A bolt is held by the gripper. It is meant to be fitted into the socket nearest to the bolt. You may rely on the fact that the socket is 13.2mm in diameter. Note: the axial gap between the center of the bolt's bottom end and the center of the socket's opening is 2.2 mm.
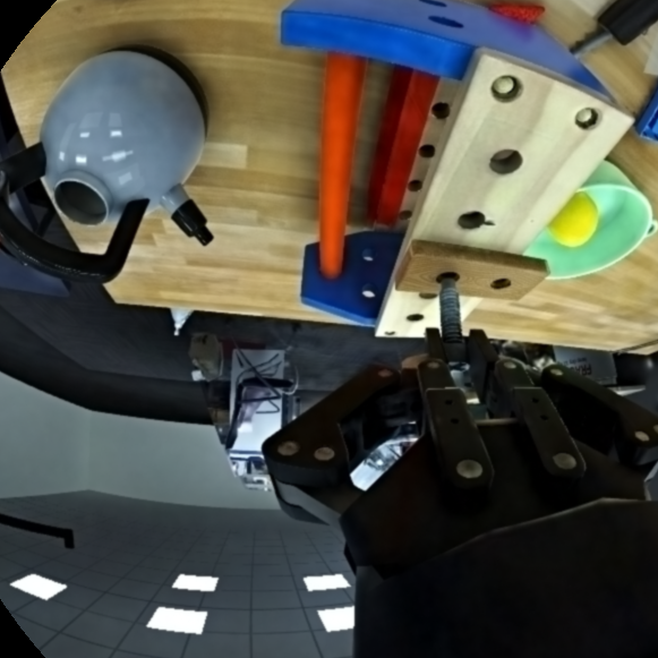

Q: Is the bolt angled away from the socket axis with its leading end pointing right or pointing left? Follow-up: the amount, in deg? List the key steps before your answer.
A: Leading end at [448, 281]
50 mm back along its center line: [453, 363]
If it were straight, that would be at [458, 365]
The difference has a component of 5.4 px left
At about 1.93 px/mm, that's 5.4 / 1.93 = 2.8 mm
Its rear end leans asin(2.8 / 50) = 3° that way, so its leading end points right
Final answer: Right, 3 deg
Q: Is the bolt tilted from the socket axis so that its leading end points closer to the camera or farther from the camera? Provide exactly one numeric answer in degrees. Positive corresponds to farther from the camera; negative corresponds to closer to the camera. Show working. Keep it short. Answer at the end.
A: If it were straight, the bolt would be seen about 61° from end-on
It's seen about 56° from end-on
Its rear end leans 61 - 56 = 5° closer to the camera, so its leading end points farther from the camera
Final answer: 5
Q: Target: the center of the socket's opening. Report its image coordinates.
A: [447, 278]
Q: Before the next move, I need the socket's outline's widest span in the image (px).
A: 23 px
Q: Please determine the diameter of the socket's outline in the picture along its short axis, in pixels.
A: 11 px
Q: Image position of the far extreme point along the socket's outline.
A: [448, 283]
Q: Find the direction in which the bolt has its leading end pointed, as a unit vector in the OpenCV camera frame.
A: [0.01, -0.91, 0.42]
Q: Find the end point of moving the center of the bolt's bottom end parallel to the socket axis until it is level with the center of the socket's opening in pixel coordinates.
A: [447, 278]
